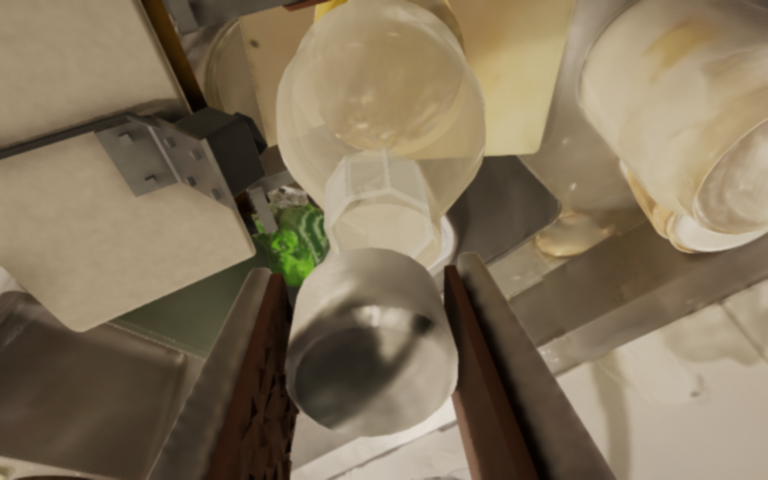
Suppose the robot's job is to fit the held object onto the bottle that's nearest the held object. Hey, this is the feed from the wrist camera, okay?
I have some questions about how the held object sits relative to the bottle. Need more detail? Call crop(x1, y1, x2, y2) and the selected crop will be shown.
crop(210, 100, 550, 440)
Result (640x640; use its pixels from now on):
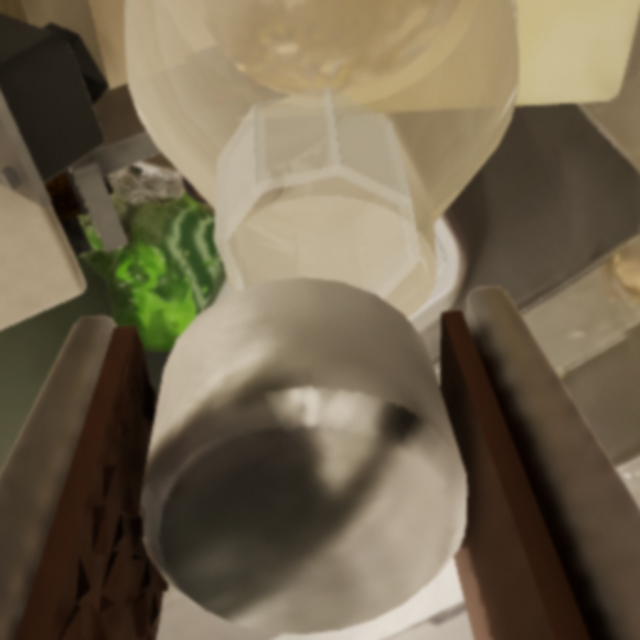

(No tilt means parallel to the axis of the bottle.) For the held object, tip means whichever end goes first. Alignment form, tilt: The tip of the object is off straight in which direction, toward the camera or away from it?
The tip is off straight by 14.0° away from the camera.

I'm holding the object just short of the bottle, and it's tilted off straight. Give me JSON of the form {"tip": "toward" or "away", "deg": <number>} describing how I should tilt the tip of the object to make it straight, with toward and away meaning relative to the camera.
{"tip": "toward", "deg": 14.0}

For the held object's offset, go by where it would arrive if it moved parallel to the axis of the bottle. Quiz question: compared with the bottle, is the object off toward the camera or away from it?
Away from it

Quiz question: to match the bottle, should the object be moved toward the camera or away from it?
Toward it
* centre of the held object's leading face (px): (299, 395)
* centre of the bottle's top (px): (319, 250)
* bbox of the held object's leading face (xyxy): [161, 277, 434, 496]
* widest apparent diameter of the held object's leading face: 274 px
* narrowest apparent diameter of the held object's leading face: 218 px
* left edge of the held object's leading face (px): (162, 406)
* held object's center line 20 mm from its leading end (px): (308, 537)
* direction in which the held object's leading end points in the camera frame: [-0.07, -0.48, 0.87]
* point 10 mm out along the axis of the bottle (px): (324, 312)
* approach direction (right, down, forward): [-0.07, -0.68, 0.73]
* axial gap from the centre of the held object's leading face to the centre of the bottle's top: 15.2 mm
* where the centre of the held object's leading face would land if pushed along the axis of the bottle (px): (294, 297)
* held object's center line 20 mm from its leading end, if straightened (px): (308, 570)
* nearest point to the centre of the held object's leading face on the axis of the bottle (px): (327, 348)
